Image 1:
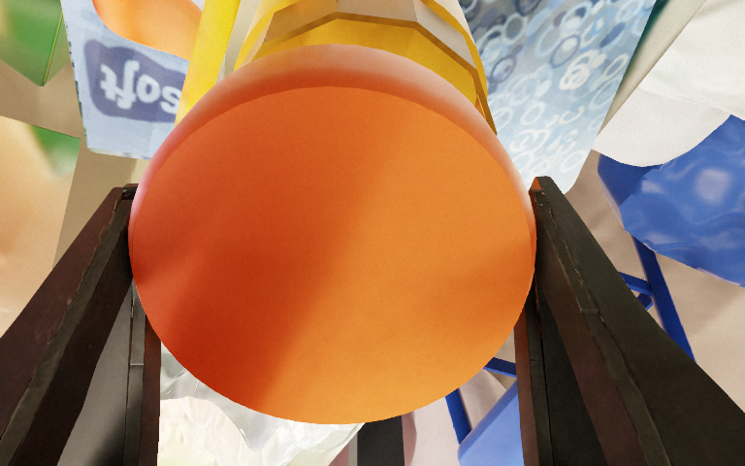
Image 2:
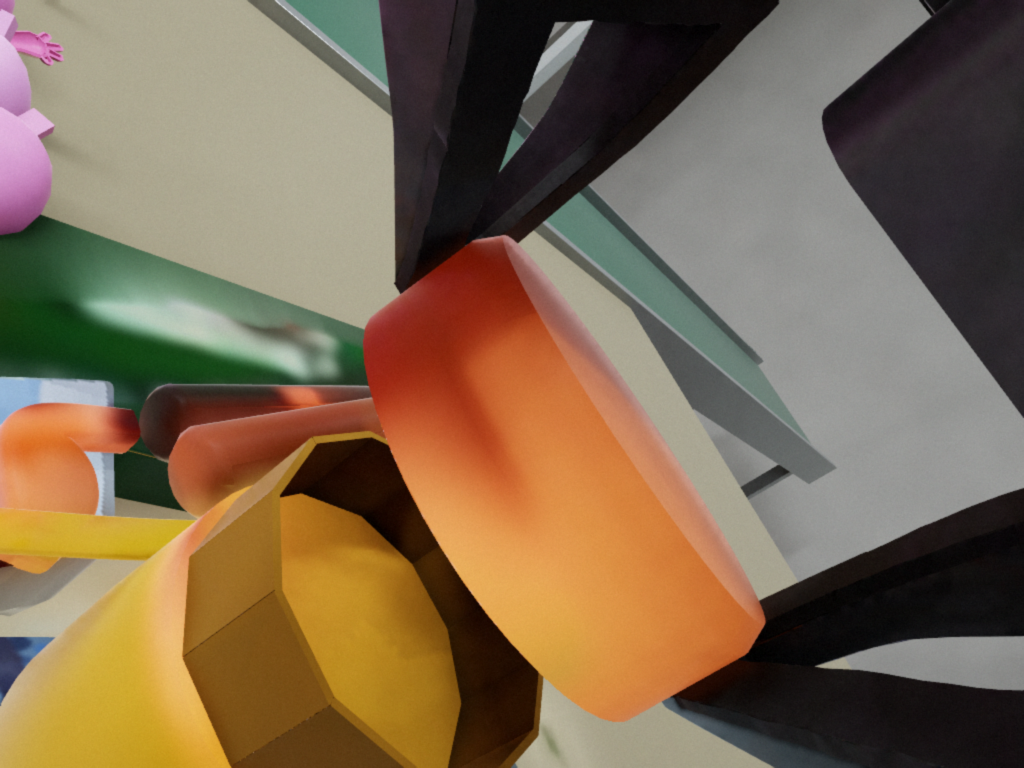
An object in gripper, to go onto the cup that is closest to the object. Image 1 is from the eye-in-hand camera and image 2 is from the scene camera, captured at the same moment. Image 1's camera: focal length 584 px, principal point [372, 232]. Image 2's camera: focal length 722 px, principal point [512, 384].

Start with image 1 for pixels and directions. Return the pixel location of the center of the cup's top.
[359, 150]
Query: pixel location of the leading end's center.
[337, 220]
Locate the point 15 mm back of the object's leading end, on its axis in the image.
[336, 258]
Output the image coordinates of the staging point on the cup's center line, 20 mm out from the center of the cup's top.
[359, 198]
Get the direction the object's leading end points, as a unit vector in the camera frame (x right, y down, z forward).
[-0.04, -0.47, 0.88]
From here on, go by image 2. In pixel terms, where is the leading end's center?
[508, 499]
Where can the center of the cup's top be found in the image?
[426, 586]
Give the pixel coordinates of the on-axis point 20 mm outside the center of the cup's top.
[514, 528]
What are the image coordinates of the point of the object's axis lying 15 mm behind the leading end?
[588, 448]
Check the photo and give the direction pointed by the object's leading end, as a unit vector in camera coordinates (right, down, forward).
[-0.81, 0.55, 0.19]
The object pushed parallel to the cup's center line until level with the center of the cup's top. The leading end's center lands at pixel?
[403, 570]
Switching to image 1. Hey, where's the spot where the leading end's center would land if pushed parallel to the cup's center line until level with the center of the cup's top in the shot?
[341, 161]
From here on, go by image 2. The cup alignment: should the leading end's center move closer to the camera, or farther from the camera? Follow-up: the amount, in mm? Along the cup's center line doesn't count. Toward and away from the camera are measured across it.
3.1 mm farther
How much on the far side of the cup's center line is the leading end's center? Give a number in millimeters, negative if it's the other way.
-3.1
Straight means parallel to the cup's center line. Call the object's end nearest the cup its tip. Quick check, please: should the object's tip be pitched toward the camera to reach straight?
No
